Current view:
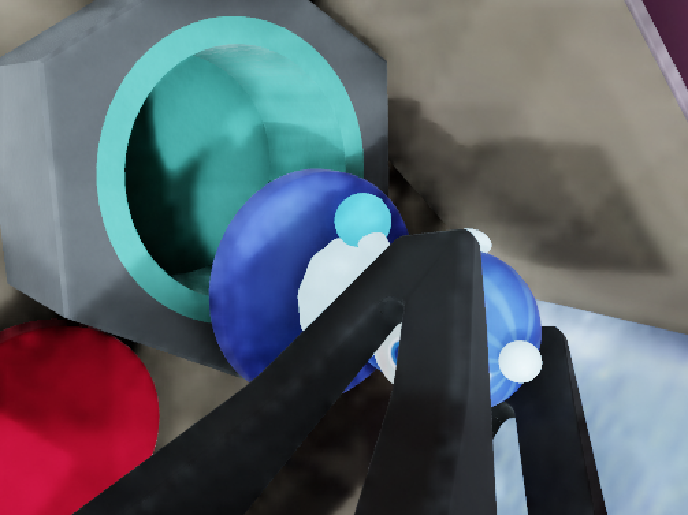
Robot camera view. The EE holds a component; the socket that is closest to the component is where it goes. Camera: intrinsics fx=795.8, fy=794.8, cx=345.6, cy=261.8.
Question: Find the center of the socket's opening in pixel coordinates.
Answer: (245, 174)
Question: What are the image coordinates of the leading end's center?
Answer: (310, 283)
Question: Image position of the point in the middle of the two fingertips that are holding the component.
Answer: (483, 286)
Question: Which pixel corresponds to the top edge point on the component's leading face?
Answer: (335, 171)
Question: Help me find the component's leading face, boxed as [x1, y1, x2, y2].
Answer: [207, 168, 396, 394]
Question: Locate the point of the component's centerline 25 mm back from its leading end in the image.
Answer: (393, 310)
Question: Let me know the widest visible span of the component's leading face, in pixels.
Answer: 230
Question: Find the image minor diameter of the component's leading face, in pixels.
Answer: 182
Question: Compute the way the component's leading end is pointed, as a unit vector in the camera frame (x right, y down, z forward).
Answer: [-0.61, -0.16, 0.77]
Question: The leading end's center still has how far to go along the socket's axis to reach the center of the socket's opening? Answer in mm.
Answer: 2 mm
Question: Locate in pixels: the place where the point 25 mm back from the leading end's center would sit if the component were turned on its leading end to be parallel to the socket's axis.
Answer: (394, 308)
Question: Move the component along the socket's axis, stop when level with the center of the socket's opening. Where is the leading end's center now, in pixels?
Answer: (303, 281)
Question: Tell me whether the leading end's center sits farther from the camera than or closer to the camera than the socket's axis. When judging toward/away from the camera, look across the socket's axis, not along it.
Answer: farther
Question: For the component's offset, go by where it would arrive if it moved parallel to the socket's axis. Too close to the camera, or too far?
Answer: Too far.
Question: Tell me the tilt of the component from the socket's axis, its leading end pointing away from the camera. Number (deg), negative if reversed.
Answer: 0
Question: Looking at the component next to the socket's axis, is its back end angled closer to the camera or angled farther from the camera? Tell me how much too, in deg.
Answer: 0 degrees
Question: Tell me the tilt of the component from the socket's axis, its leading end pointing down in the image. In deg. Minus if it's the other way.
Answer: -1
